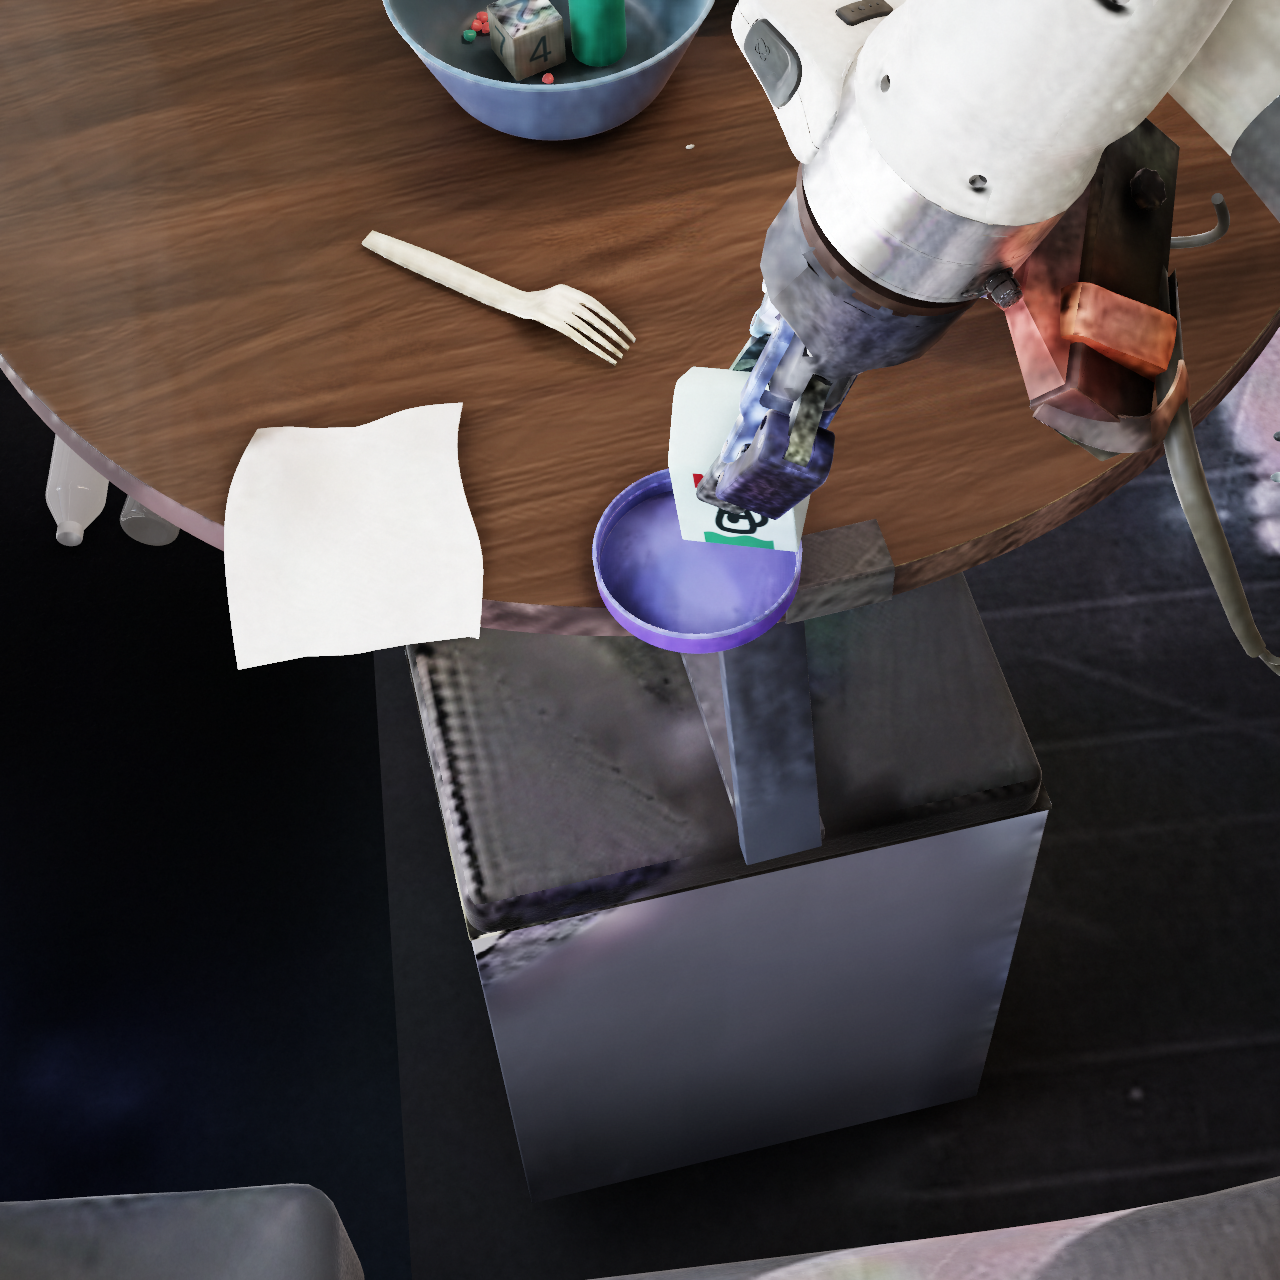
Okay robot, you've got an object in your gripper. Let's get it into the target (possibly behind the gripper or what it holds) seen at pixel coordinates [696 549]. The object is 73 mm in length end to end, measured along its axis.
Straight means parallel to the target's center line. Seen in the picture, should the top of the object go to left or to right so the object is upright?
right

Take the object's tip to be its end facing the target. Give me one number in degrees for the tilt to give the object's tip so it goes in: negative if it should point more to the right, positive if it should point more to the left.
+5.7°

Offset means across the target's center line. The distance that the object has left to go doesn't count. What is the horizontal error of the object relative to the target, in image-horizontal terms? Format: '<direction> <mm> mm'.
right 23.7 mm
